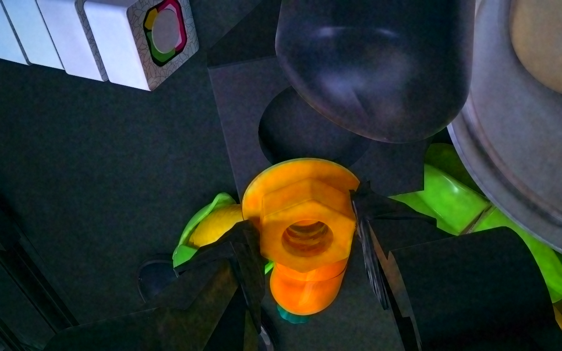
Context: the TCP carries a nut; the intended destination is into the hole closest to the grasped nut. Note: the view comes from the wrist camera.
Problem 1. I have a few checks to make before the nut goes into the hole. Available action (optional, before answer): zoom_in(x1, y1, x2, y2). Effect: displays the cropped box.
zoom_in(170, 0, 470, 300)
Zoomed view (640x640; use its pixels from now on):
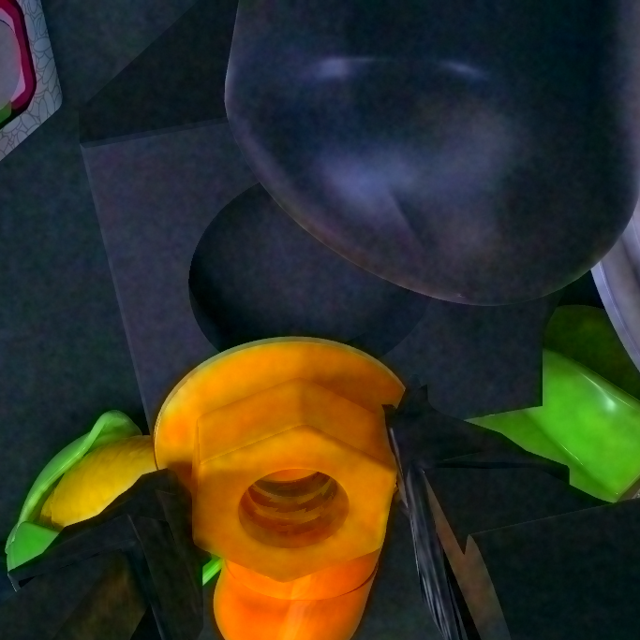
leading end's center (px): [285, 441]
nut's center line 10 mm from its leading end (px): [292, 495]
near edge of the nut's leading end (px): [257, 340]
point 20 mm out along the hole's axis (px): [338, 361]
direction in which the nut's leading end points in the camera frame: [-0.05, -0.63, 0.78]
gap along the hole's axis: 27.3 mm
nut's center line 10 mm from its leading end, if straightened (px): [297, 493]
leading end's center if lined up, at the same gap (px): [348, 394]
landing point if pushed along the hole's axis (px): [259, 323]

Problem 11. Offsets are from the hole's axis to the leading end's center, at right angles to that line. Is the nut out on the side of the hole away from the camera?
Yes

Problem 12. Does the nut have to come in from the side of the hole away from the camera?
Yes

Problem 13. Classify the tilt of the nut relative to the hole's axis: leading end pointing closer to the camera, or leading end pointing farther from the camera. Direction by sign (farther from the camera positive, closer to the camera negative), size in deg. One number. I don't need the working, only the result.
-1

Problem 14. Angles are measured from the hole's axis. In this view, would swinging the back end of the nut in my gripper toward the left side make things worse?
Yes

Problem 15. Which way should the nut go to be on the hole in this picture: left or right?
right

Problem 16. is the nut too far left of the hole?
yes
